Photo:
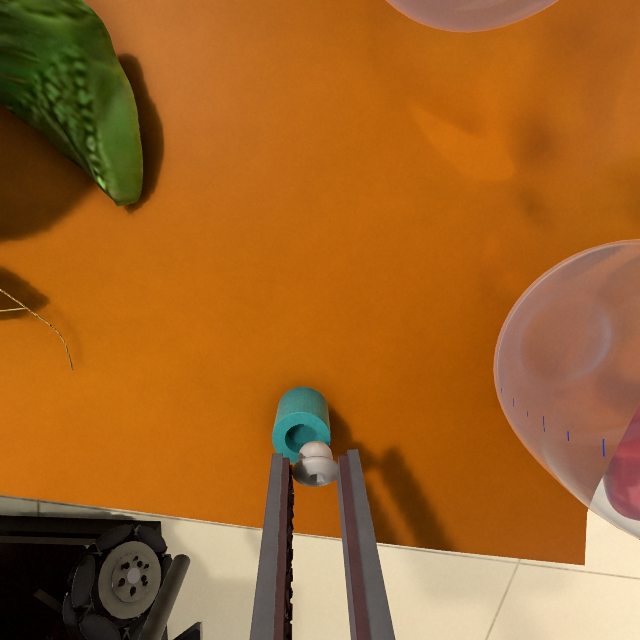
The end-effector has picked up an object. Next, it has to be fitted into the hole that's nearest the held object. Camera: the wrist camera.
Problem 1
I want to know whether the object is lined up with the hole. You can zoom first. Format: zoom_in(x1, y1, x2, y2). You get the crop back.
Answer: zoom_in(250, 400, 360, 510)
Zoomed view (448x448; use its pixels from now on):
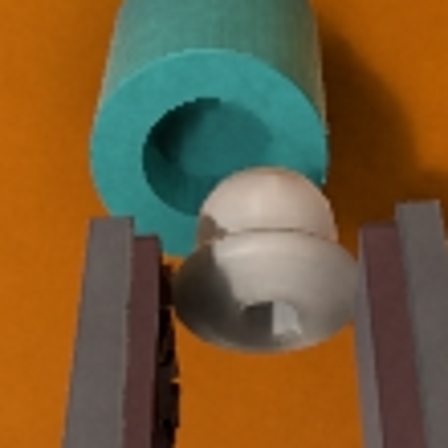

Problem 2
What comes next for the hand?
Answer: Swing the object's tail end 21 deg to the near side, pivoting on its leading end. Shift the object 5.6 mm left and 3.1 mm to the far side. Then guide it straight in.

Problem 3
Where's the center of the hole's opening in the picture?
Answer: (209, 159)

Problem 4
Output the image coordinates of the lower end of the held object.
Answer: (264, 198)

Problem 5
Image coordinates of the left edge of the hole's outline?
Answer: (141, 158)

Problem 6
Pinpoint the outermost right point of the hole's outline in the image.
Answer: (276, 160)

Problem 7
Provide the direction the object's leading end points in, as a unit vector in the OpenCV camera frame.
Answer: [-0.04, -0.57, 0.82]

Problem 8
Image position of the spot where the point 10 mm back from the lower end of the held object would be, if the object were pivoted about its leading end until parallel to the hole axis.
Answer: (265, 271)

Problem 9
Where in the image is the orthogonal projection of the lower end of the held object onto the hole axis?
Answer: (205, 226)

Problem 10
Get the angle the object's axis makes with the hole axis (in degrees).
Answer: 21
